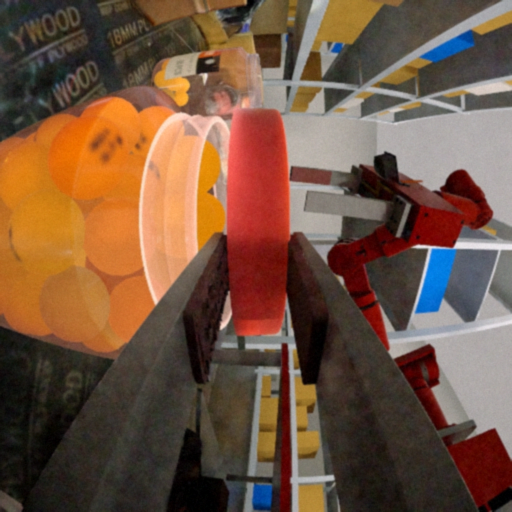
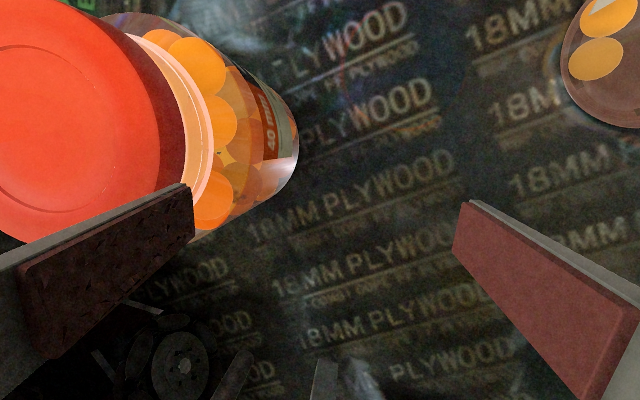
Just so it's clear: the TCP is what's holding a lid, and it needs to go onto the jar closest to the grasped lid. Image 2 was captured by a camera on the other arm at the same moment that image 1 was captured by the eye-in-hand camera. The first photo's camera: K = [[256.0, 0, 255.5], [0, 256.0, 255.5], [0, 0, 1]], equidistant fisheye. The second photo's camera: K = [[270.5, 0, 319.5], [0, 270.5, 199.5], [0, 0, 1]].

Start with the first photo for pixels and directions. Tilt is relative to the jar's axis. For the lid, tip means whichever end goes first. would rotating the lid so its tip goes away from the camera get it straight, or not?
yes

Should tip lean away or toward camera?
away

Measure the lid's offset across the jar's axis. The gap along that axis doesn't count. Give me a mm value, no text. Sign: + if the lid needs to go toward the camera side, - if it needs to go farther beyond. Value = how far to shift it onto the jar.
-2.2

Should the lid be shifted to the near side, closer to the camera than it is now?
No

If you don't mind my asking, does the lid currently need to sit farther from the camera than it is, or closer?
farther
